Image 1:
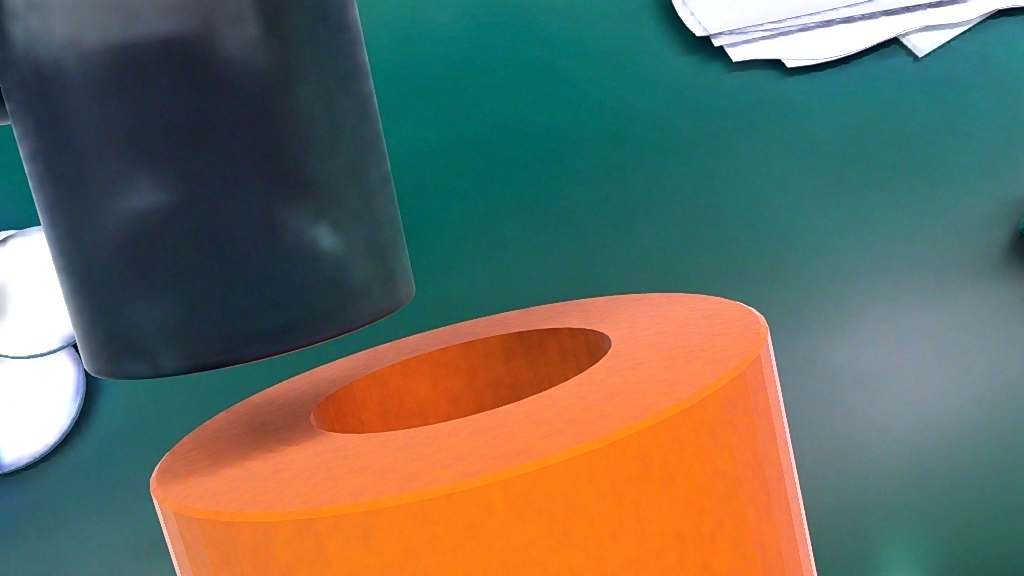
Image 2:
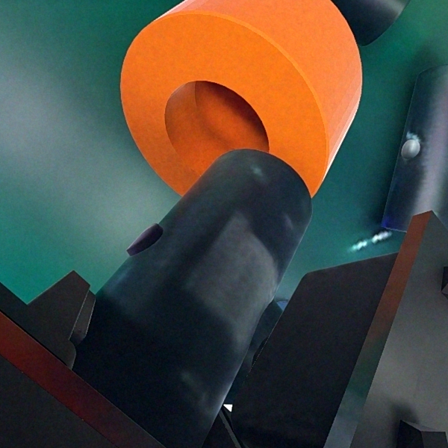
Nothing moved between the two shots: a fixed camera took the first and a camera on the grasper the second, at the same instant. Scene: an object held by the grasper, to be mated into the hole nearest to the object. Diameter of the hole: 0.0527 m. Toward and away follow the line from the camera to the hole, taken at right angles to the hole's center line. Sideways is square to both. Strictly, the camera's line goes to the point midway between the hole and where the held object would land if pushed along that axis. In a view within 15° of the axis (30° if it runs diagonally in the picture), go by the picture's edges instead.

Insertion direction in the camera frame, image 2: [0.47, -0.69, 0.55]
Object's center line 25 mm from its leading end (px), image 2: [232, 235]
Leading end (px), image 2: [257, 197]
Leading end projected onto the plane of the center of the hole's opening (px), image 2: [273, 173]
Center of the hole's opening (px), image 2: [214, 138]
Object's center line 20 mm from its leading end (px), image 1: [228, 198]
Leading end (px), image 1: [261, 330]
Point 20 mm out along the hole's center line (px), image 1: [433, 261]
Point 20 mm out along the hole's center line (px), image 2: [192, 164]
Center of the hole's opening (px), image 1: [461, 373]
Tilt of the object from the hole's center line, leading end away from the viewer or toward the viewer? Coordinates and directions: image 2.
Away
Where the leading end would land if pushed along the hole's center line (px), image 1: [293, 439]
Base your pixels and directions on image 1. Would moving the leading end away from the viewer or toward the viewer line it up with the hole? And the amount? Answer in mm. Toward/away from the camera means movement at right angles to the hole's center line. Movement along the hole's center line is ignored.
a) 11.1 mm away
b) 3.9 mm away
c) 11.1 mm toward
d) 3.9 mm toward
a
